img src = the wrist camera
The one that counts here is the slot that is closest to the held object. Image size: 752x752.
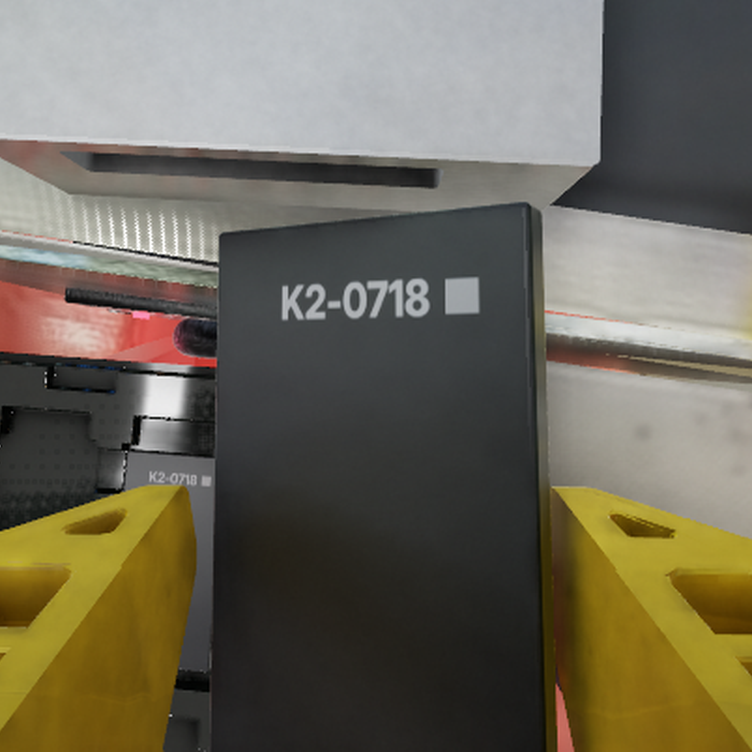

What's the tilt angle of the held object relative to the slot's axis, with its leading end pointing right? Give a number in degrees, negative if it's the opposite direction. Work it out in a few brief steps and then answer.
Leading end at (366, 221)
50 mm back along its center line: (367, 622)
If it were straight, that would be at (343, 621)
The difference has a component of 24.4 px right
At about 8.11 px/mm, that's 24.4 / 8.11 = 3.0 mm
Its tail end leans asin(3.0 / 50) = 3° that way, so its leading end points left
So: -3
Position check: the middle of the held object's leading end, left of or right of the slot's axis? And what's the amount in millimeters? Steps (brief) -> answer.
Leading end at (366, 221), slot at (254, 170)
Gap along the axis ≈ 5.9 mm
Pushed straight in, it lands at (368, 176)
Its miss has a component of 114.2 px right
Scale that way ≈ 7.62 px/mm
Offset = 114.2 / 7.62 = 15.0 mm
So: 15.0 mm right
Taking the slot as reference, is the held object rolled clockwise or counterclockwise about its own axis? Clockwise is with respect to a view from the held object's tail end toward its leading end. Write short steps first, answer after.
Across its leading end, its midline runs from (230, 234) to (536, 204)
Matched to the slot, that would run from (197, 222) to (538, 219)
So it's rolled about 27° counterclockwise
So: counterclockwise
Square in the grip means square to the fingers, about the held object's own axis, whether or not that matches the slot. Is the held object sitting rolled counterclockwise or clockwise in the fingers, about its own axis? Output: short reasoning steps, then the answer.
Across its leading end, its midline runs from (230, 234) to (536, 204)
Square in the fingers, that would run from (196, 222) to (537, 220)
So it's rolled about 28° counterclockwise
So: counterclockwise
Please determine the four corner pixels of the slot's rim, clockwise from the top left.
(56, 150), (444, 169), (437, 188), (88, 171)
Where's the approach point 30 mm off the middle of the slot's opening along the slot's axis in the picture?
(237, 401)
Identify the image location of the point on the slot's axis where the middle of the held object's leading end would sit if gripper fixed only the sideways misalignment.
(251, 214)
